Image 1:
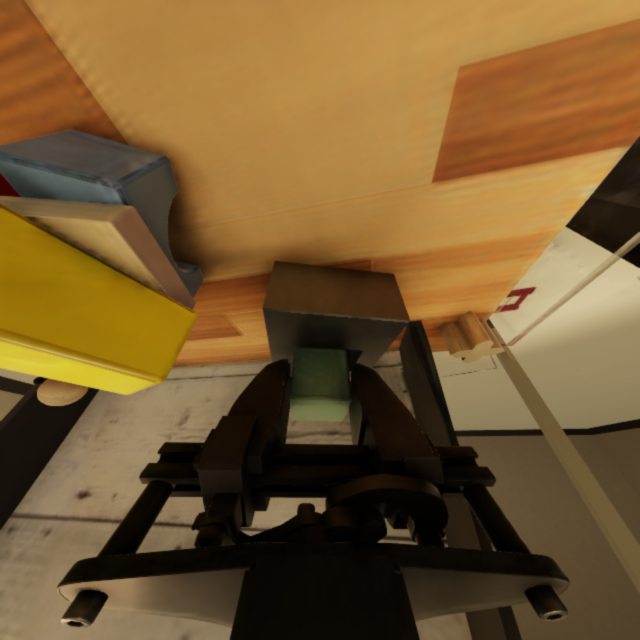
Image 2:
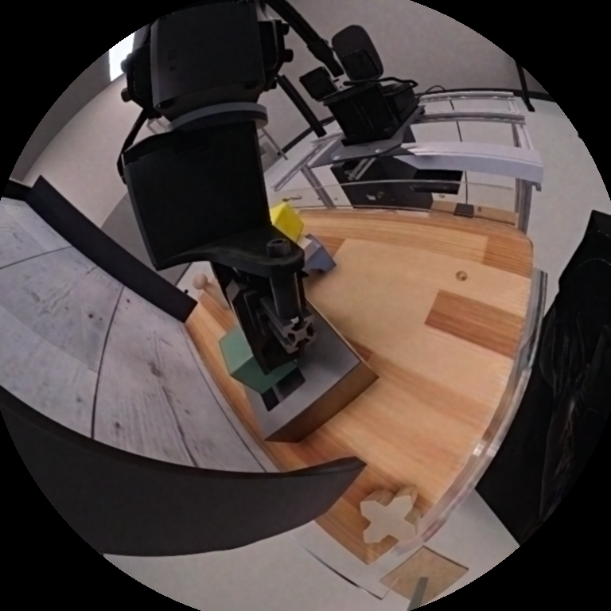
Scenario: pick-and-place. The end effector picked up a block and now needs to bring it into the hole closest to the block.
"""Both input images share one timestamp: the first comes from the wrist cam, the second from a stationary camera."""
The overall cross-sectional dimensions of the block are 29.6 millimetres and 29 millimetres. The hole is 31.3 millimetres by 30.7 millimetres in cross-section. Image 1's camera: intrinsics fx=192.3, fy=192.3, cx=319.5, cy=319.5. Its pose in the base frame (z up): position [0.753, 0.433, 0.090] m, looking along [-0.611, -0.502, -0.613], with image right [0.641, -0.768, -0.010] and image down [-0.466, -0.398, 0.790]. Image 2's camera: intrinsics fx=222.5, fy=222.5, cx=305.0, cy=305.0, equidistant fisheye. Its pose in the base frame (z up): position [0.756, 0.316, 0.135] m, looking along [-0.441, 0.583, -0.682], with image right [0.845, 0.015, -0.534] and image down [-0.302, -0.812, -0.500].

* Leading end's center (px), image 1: [319, 361]
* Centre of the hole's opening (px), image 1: [332, 360]
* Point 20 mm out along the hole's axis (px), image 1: [333, 392]
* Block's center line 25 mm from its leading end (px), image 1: [318, 401]
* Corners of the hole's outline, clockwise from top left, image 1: [310, 346], [363, 350], [350, 371], [306, 368]
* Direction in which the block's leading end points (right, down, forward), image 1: [0.00, -0.69, 0.72]
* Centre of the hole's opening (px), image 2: [276, 377]
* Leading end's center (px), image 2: [271, 364]
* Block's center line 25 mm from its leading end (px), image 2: [246, 345]
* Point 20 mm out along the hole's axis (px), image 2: [253, 367]
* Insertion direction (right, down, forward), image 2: [0.53, 0.50, 0.68]
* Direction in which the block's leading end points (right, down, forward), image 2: [0.43, 0.60, 0.68]
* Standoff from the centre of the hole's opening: 2.2 mm
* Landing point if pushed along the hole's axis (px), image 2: [273, 365]
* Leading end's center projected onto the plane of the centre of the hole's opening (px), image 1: [319, 358]
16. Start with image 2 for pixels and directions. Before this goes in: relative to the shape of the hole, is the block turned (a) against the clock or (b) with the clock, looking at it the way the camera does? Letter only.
a
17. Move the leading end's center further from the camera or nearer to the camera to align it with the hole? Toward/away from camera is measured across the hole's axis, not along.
Nearer
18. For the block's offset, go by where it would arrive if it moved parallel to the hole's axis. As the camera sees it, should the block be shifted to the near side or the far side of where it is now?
the near side
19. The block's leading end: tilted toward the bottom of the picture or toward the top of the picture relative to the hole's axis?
Down
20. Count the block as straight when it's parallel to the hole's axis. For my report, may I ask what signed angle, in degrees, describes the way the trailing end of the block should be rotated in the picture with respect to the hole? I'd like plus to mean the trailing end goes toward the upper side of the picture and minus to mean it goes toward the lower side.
-8°
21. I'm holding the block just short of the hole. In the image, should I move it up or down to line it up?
down
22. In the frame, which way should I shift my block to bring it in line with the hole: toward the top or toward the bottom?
bottom
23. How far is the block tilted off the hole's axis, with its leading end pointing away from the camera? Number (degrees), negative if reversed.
4
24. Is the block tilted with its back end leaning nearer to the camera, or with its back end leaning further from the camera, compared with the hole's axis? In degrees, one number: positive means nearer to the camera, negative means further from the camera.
4
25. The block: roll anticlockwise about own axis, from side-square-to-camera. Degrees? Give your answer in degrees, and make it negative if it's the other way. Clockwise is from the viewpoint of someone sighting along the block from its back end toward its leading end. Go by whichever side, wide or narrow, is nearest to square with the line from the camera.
-17
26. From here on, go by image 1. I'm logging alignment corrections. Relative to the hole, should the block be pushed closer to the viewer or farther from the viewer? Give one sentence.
It should be pushed farther from the viewer.
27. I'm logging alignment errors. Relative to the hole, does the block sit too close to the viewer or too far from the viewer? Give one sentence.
It sits too close to the viewer.
